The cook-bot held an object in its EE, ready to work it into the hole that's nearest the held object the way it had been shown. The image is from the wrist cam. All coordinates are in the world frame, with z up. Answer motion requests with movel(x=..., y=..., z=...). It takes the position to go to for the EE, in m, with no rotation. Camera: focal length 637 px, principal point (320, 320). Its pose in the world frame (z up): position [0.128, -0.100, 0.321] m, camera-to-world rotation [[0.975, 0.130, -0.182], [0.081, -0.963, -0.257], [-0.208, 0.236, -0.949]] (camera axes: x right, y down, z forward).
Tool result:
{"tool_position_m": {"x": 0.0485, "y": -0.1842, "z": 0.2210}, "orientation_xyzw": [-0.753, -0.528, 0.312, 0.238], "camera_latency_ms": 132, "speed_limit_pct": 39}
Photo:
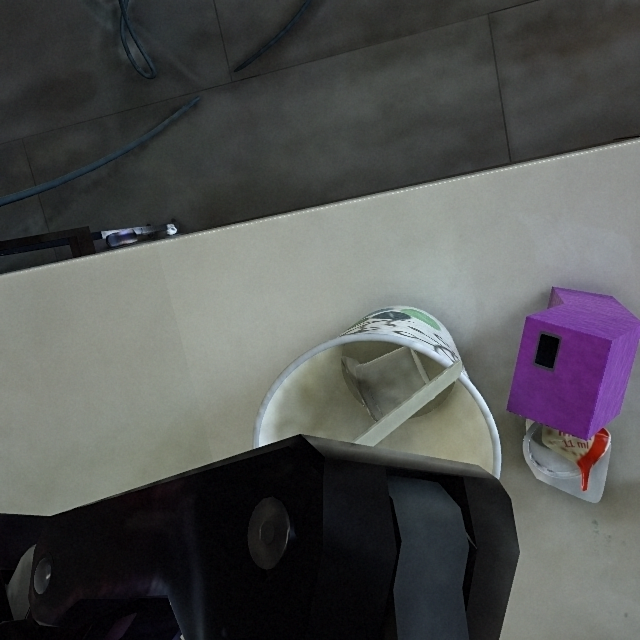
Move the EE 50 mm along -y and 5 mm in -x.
movel(x=0.0435, y=-0.2342, z=0.2210)

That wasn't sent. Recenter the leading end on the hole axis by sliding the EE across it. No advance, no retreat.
movel(x=0.0570, y=-0.1854, z=0.2257)
